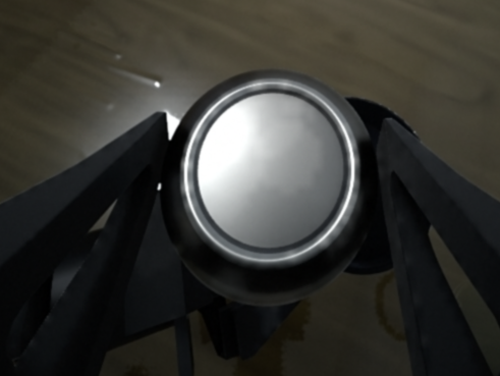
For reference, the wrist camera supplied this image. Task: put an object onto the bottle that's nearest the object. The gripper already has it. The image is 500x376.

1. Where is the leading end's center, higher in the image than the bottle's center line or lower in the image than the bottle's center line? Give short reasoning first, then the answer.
Leading end at (271, 171), bottle at (355, 173)
Gap along the axis ≈ 20.1 mm
Pushed straight on, it lands at (270, 183)
Its miss has a component of 10.7 px toward the bottom of the picture
Scale that way ≈ 3.04 px/mm
Offset = 10.7 / 3.04 = 3.5 mm
=> lower
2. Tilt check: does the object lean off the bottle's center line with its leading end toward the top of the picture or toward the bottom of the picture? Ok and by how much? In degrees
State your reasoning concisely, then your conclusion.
Leading end at (271, 171)
10 mm back along its center line: (271, 163)
If it were straight, that would be at (272, 163)
The difference has a component of 0.3 px toward the top of the picture
At about 3.74 px/mm, that's 0.3 / 3.74 = 0.1 mm
Its rear end leans asin(0.1 / 10) = 1° that way, so its leading end points toward the bottom of the picture
=> down, 1°
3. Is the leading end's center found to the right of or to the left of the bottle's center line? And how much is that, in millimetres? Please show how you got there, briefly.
Leading end at (271, 171), bottle at (355, 173)
Gap along the axis ≈ 20.1 mm
Pushed straight on, it lands at (270, 183)
Its miss has a component of 85.2 px left
Scale that way ≈ 2.78 px/mm
Offset = 85.2 / 2.78 = 30.6 mm
=> left, 30.6 mm
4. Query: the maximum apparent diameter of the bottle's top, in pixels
182 px
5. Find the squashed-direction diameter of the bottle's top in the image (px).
158 px
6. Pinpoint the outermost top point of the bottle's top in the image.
(349, 95)
